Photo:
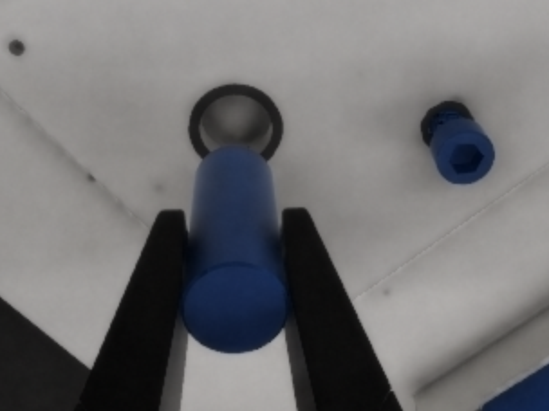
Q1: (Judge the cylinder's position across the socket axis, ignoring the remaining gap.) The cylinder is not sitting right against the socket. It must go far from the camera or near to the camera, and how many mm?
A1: Near to the camera, by 2 mm.
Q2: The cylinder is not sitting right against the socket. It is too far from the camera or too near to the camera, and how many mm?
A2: Too far from the camera, by 2 mm.
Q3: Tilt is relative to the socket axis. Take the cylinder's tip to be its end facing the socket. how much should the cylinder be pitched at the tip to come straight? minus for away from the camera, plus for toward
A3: +3°
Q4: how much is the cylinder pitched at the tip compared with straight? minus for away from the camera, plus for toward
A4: -3°
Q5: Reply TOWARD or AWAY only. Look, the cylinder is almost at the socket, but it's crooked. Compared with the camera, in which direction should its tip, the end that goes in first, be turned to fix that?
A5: TOWARD
